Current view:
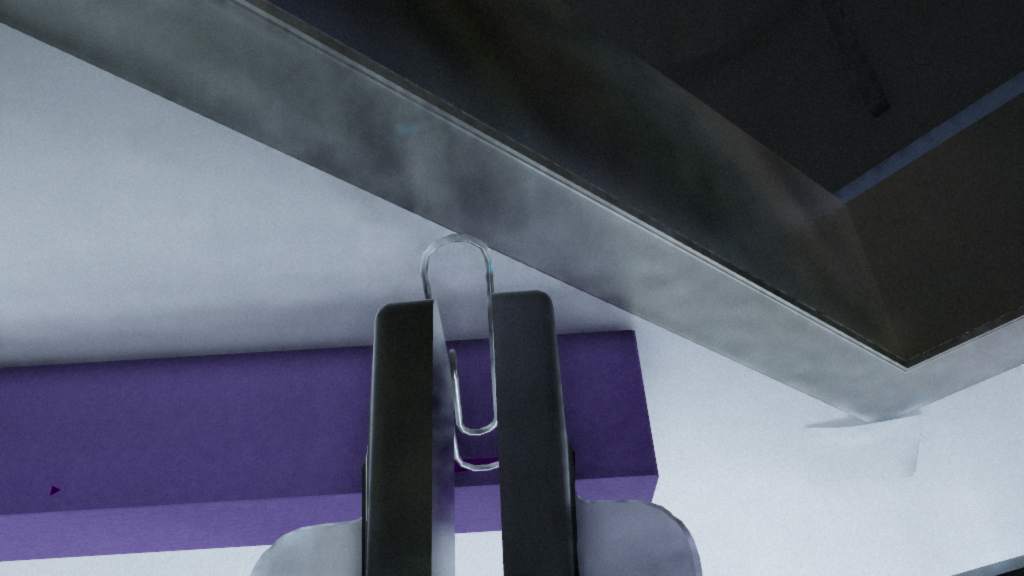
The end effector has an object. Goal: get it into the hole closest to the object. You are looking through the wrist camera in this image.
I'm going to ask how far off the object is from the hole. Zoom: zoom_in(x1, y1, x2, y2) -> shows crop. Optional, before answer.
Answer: zoom_in(390, 270, 600, 480)
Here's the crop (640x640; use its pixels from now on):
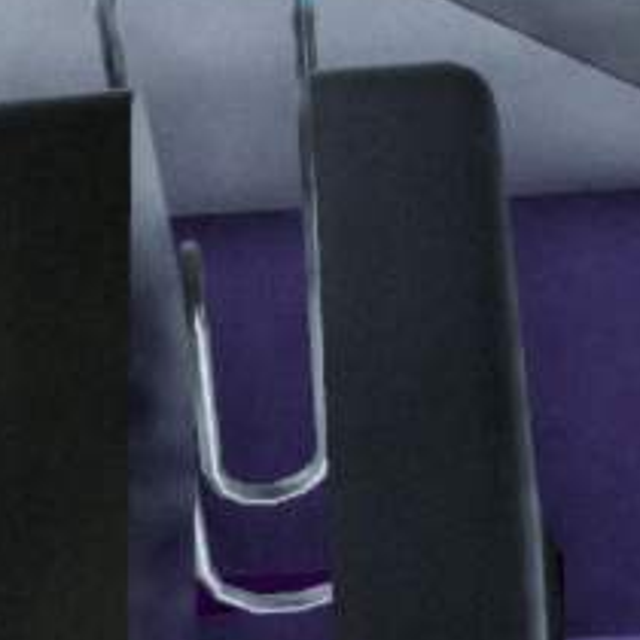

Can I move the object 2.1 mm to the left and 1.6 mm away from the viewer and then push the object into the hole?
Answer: No. Swing the object's tail end 11 deg toward the viewer, pivoting on its leading end. Then make that move, and guide it straight in.

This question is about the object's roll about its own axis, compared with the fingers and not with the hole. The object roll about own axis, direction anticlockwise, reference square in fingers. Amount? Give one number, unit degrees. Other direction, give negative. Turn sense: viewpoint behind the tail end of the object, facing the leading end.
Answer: +8
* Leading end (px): [298, 608]
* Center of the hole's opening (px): [254, 593]
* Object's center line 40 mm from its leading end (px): [235, 24]
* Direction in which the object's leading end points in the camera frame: [0.04, 0.73, 0.68]
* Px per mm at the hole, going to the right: 19.5
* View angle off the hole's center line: 24 deg
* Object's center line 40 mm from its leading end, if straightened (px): [241, 180]
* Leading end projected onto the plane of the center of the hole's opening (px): [299, 616]
